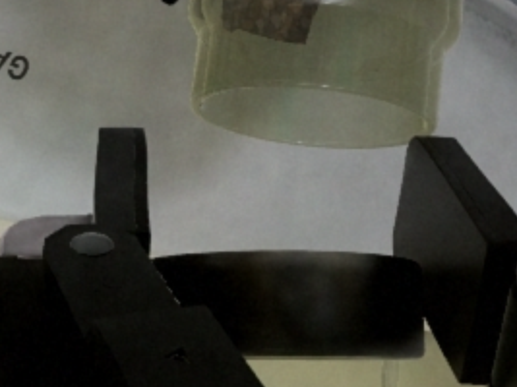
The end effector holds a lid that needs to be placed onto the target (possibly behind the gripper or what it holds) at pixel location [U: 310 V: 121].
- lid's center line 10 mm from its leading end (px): (274, 331)
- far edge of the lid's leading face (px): (273, 277)
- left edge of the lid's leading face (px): (132, 265)
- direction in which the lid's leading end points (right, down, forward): [0.01, -0.98, 0.18]
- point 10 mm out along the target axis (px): (303, 183)
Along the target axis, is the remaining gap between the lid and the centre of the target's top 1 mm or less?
no
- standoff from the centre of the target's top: 2.31 cm
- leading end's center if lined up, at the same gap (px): (294, 267)
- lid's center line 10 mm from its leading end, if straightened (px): (266, 330)
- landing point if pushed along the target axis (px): (290, 119)
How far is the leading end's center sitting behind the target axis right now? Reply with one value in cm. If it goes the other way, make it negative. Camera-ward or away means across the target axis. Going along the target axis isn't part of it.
0.04
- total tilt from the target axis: 7 degrees
